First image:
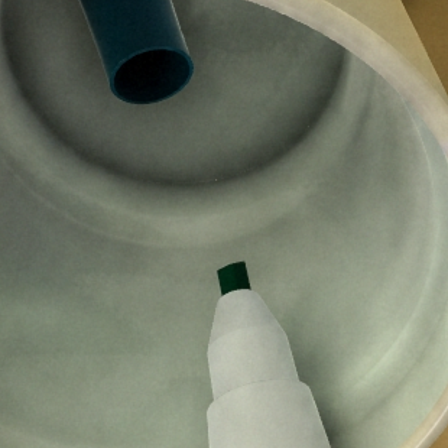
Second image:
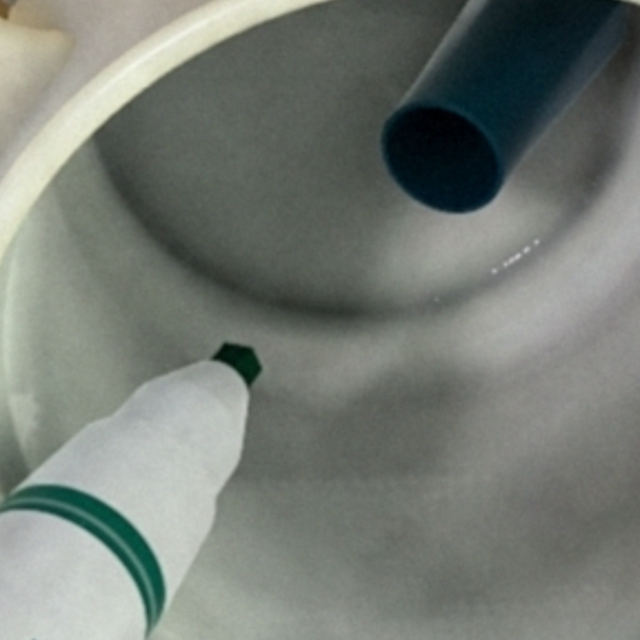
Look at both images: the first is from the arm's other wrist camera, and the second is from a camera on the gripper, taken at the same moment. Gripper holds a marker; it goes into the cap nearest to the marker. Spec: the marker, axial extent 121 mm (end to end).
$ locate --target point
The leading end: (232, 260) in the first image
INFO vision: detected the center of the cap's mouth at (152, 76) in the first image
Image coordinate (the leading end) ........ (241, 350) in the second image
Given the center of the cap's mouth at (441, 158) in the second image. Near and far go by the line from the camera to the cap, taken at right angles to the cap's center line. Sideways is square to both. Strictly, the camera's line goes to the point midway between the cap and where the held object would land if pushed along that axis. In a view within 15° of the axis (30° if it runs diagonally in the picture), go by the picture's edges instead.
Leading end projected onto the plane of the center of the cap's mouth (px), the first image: (173, 95)
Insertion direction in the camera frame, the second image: [0.51, -0.61, 0.60]
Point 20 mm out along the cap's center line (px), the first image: (185, 170)

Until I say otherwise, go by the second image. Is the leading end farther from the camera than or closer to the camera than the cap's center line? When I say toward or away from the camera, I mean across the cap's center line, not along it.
Farther

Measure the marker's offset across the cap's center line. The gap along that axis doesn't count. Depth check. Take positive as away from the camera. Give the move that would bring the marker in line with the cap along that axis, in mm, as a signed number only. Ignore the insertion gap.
-5.6
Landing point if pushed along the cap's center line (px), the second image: (385, 164)
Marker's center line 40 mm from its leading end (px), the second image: (57, 581)
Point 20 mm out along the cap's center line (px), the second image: (362, 263)

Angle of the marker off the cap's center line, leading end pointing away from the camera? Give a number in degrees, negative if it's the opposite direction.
8
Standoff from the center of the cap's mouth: 0.0346 m
